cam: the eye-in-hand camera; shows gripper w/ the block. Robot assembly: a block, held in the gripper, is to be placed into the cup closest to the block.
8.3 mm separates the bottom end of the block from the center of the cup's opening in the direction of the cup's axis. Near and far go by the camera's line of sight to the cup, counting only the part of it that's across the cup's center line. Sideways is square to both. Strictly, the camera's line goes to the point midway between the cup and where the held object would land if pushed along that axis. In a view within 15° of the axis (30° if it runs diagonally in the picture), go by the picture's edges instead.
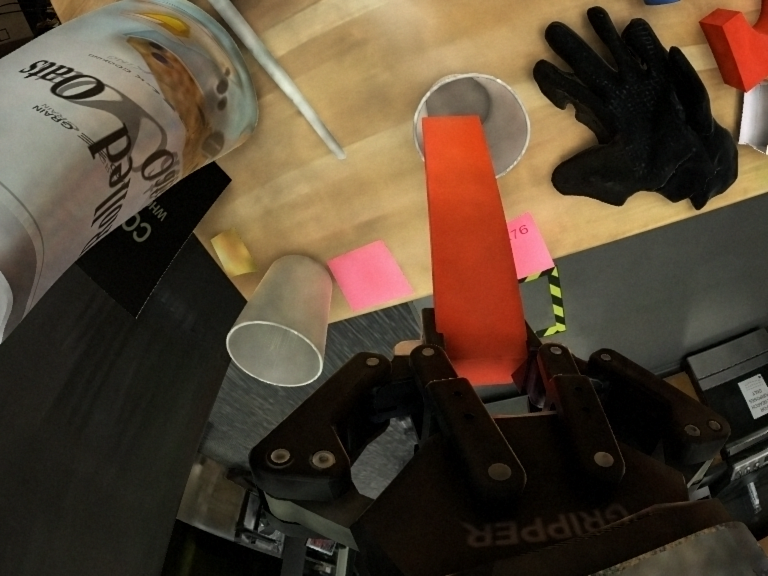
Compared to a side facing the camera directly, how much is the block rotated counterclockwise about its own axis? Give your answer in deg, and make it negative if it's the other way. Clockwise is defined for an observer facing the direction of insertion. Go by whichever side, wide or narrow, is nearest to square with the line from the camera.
-8
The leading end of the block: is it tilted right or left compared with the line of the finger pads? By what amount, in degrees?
0°
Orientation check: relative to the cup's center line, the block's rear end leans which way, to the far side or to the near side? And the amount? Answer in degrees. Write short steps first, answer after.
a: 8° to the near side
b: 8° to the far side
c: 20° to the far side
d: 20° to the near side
If it were straight, the block would be seen about 18° from end-on
It's seen about 38° from end-on
Its rear end leans 38 - 18 = 20° to the far side, so its leading end points to the near side
Answer: c
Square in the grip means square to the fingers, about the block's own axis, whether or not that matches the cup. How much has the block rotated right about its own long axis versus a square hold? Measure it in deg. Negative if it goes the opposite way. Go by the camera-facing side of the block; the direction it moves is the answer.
-6
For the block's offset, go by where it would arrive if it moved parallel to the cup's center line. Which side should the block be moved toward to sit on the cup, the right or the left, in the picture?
right
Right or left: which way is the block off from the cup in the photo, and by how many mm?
Left, 15.6 mm
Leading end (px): (450, 138)
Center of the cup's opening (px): (473, 131)
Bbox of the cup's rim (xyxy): [416, 77, 527, 182]
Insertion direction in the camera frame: [0.07, -0.64, 0.76]
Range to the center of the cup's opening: 25.5 cm
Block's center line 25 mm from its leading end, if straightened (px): (454, 151)
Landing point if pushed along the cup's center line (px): (449, 135)
